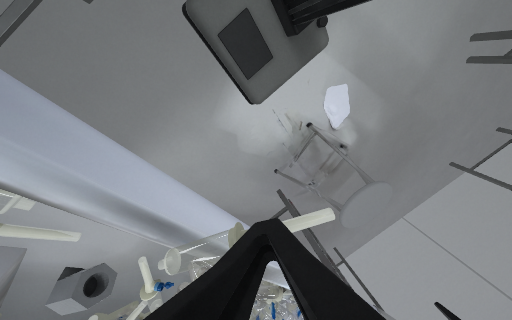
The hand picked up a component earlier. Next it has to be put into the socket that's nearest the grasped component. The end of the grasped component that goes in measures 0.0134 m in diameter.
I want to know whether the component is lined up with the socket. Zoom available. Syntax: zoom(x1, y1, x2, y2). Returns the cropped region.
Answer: zoom(10, 20, 310, 320)
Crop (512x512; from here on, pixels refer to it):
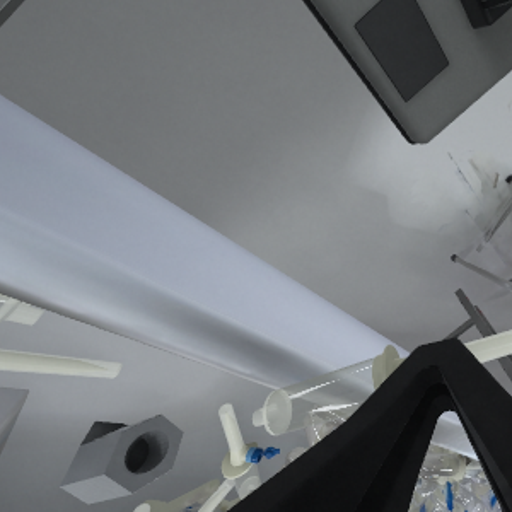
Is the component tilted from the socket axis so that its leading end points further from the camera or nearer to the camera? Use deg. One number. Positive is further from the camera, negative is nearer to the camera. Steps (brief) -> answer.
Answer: If it were straight, the component would be seen about 37° from end-on
It's seen about 52° from end-on
Its tail end leans 52 - 37 = 15° further from the camera, so its leading end points nearer to the camera
Answer: -15
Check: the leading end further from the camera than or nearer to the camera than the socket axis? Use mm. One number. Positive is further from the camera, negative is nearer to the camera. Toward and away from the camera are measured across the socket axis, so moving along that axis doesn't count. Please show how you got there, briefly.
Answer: Leading end at (257, 417), socket at (148, 451)
Gap along the axis ≈ 75.4 mm
Pushed straight in, it lands at (128, 456)
Its miss has a component of 20.4 px nearer to the camera
Scale that way ≈ 3.2 px/mm
Offset = 20.4 / 3.2 = 6.4 mm
Answer: -6.4
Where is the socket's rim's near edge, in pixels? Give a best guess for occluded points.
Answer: (124, 458)
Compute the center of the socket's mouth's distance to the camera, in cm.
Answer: 19.0 cm
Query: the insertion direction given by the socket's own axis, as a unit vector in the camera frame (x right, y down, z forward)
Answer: [-0.87, 0.40, 0.30]
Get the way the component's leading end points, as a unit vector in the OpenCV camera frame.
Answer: [-0.94, 0.32, 0.08]
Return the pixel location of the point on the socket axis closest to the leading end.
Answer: (274, 413)
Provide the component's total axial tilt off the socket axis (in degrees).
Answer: 14°
